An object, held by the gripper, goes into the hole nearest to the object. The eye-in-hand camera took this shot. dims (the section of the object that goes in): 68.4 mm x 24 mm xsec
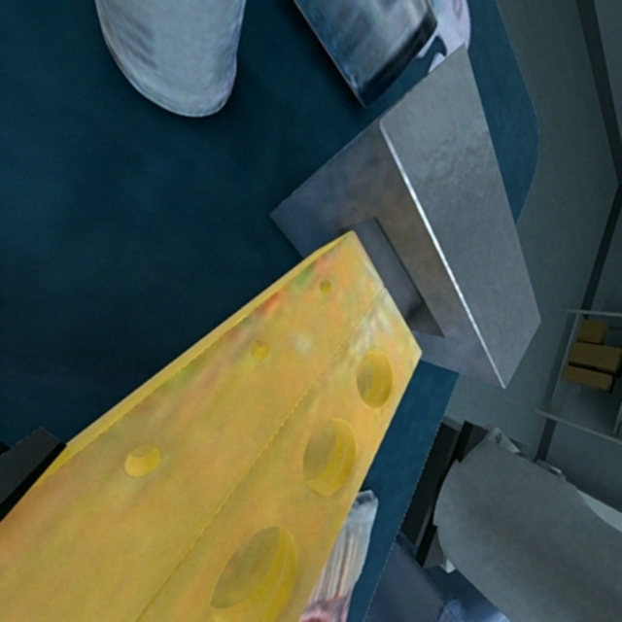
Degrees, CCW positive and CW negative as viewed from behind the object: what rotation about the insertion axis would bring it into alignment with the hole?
-4.8°
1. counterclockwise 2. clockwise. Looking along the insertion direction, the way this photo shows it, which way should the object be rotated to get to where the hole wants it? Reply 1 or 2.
2
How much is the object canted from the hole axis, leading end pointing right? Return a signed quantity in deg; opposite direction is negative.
-1.1
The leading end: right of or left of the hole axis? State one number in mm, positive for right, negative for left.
-4.0
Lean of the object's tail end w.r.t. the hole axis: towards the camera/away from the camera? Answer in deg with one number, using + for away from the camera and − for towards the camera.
-18.7
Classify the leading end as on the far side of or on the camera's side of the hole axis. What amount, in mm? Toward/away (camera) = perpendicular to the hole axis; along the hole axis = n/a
far side, 7.0 mm
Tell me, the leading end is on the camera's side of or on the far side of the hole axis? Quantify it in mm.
far side, 7.0 mm
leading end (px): [370, 300]
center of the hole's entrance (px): [392, 285]
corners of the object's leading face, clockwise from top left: [317, 249], [354, 228], [422, 352], [381, 351]
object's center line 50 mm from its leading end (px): [310, 379]
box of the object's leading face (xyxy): [317, 228, 422, 352]
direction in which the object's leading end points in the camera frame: [0.59, -0.60, 0.54]
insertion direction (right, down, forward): [0.64, -0.73, 0.25]
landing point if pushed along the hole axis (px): [381, 287]
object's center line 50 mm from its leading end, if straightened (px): [304, 383]
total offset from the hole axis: 8.0 mm
